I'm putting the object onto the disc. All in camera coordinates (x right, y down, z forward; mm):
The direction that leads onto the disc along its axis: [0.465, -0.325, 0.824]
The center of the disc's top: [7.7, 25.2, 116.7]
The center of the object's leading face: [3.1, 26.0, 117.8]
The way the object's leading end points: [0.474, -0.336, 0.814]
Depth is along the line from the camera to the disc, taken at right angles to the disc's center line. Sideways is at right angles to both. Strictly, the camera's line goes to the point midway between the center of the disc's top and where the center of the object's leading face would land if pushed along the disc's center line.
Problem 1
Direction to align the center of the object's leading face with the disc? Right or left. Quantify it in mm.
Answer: Right, 3.2 mm

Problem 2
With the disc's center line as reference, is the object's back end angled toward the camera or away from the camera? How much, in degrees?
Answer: Away, 1°

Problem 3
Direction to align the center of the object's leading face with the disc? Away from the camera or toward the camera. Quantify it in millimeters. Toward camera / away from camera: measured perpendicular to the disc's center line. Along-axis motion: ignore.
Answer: Toward, 3.3 mm

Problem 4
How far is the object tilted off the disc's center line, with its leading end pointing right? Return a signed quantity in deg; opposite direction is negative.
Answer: 0
